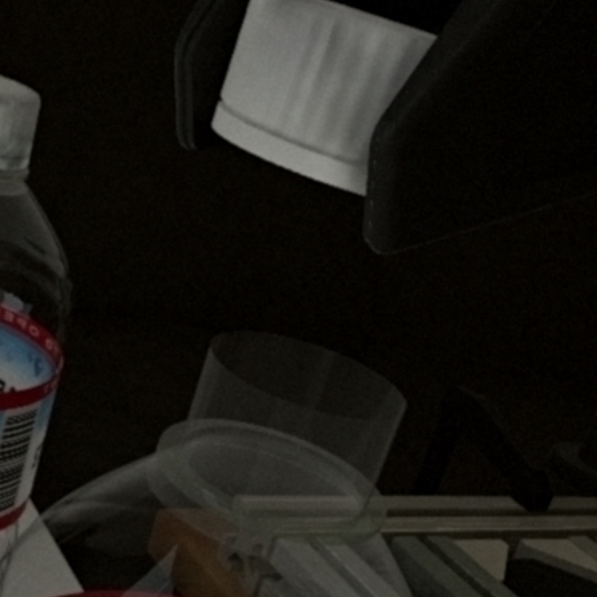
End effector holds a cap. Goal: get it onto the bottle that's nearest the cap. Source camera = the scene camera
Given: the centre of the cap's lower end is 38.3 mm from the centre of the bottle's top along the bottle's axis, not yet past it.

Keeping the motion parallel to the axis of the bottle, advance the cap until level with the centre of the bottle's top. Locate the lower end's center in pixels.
(233, 480)

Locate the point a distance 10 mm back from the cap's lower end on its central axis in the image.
(375, 69)

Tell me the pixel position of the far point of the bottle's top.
(286, 431)

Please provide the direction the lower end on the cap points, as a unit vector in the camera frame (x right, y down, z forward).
[-0.28, 0.86, 0.43]

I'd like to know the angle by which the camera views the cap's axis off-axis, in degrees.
82

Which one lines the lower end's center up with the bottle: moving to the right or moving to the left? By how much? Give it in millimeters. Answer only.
4.3 mm right

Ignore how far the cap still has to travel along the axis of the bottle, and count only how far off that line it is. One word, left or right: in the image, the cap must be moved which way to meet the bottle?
right

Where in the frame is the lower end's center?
(340, 165)

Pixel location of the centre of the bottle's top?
(273, 471)

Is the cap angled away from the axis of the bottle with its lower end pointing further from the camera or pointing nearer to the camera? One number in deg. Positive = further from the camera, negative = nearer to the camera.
0

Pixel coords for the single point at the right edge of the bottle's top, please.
(388, 510)

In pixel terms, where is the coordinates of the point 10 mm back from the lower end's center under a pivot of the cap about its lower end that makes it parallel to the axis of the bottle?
(373, 68)

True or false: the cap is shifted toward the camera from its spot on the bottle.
True

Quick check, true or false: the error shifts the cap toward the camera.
True
